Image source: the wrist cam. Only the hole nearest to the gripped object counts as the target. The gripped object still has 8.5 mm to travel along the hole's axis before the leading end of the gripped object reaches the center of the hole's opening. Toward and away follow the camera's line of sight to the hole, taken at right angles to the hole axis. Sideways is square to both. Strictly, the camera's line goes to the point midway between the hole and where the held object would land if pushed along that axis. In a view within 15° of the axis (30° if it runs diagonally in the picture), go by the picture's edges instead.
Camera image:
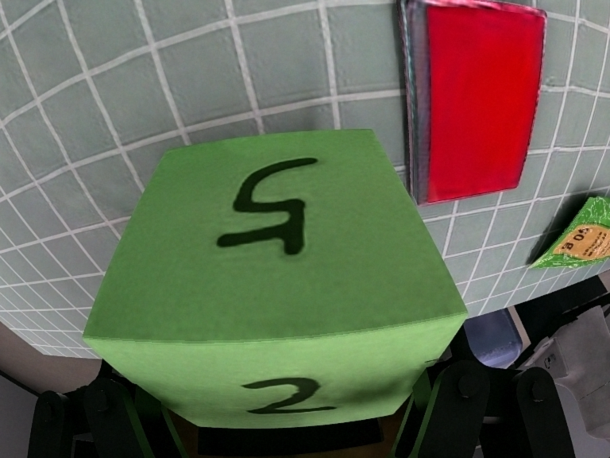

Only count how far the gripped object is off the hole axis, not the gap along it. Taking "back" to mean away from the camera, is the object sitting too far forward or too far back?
too far back

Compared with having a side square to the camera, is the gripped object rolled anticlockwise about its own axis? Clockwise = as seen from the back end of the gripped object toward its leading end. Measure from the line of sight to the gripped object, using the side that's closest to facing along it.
no

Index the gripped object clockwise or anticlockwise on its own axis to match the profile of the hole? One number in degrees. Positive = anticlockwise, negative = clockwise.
+0.8
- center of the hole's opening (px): (281, 369)
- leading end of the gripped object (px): (290, 341)
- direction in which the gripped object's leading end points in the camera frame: [0.05, 0.73, 0.68]
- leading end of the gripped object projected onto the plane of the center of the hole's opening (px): (294, 349)
